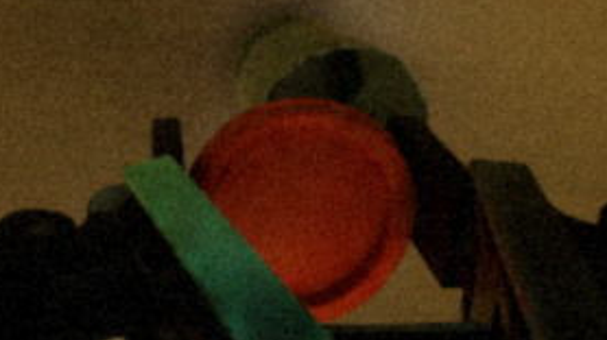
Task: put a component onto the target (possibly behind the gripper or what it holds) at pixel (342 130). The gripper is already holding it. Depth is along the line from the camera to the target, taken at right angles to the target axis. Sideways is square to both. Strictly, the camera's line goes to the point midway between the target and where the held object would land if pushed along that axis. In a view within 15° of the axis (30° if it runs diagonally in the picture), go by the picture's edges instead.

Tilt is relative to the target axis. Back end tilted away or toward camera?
toward
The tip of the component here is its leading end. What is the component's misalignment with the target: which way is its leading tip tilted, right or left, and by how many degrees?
Left, 2.3 degrees
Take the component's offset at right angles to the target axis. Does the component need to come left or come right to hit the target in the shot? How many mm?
Right, 19 mm
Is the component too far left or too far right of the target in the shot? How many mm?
Left, 19 mm
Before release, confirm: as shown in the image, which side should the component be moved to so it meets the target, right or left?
Right
